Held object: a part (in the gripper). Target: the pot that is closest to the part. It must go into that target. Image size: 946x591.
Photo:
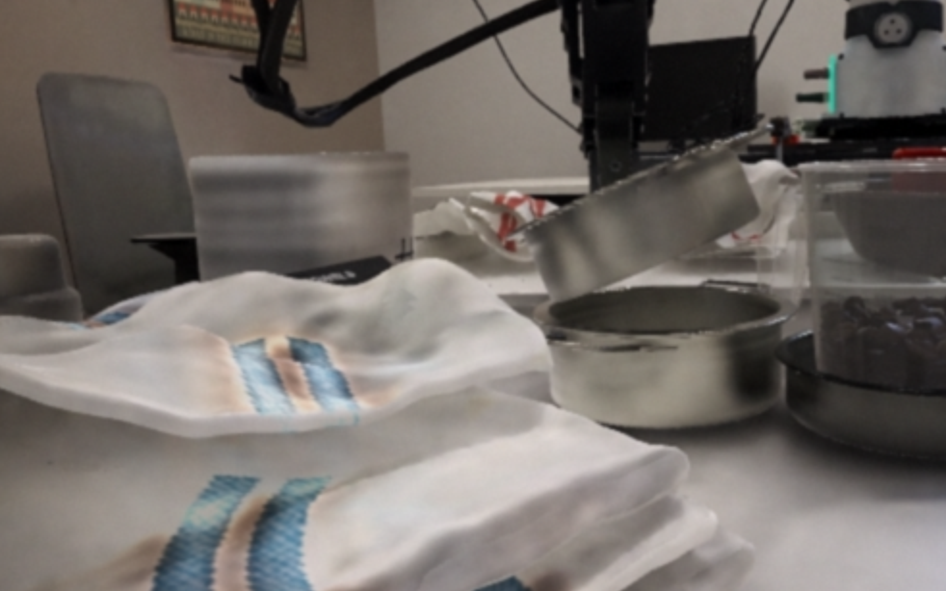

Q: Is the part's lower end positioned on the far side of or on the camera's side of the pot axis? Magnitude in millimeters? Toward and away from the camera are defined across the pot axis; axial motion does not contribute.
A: Hard to tell from this view: probably between 10.0 mm to the camera's side and 6.0 mm to the far side. I'd look again from closer, or from another side.
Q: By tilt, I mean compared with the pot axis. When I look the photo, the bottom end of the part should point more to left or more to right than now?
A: left
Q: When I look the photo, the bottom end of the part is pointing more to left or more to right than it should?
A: right
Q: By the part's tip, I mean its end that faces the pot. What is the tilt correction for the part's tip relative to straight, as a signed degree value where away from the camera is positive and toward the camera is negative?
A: +4°
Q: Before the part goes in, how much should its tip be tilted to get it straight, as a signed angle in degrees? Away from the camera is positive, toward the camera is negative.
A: +4°
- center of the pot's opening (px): (663, 305)
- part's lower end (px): (656, 259)
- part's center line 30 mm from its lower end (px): (625, 185)
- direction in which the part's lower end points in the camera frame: [0.39, 0.92, 0.03]
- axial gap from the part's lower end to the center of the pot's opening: 17.4 mm
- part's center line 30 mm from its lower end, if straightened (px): (654, 179)
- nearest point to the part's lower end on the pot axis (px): (662, 259)
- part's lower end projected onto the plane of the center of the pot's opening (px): (657, 304)
